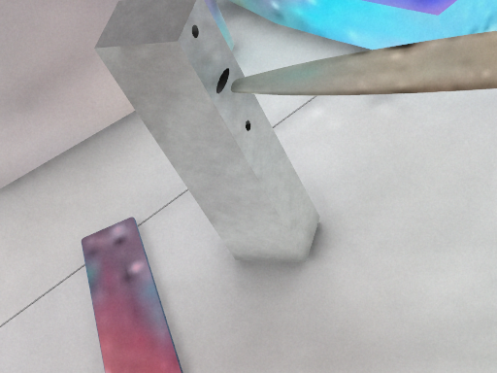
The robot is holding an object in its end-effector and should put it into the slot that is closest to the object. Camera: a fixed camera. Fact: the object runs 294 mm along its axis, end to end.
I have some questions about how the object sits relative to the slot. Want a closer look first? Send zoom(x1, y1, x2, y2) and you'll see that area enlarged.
zoom(170, 0, 360, 190)
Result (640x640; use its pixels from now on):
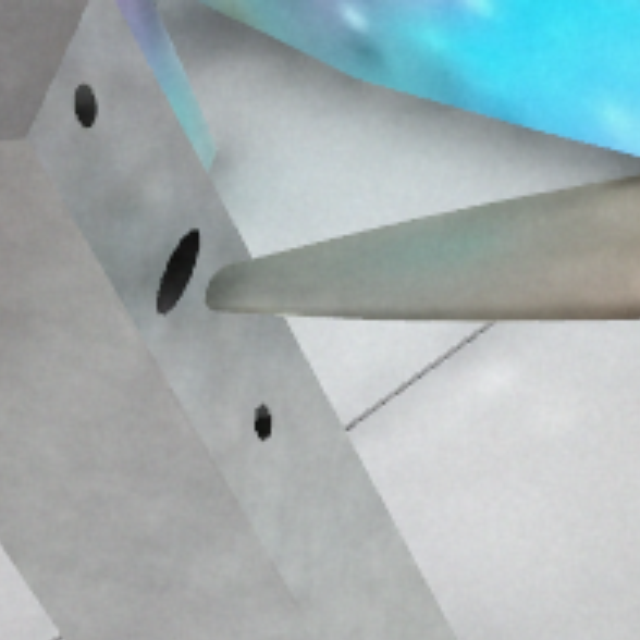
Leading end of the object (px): [210, 289]
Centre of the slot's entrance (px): [178, 271]
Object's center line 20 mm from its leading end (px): [386, 271]
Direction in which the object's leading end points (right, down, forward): [-0.92, 0.05, 0.38]
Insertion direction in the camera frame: [-0.88, 0.00, 0.47]
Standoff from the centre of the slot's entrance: 3.0 mm
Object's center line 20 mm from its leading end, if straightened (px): [379, 279]
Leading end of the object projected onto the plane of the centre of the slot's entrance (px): [185, 290]

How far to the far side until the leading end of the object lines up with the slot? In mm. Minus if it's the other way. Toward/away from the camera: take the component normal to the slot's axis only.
-1.2

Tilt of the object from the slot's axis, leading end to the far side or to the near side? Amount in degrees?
6 deg to the near side

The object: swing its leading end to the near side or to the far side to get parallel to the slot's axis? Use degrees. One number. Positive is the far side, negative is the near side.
6

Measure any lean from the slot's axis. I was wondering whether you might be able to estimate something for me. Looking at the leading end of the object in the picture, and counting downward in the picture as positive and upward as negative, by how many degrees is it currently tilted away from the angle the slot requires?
+2°
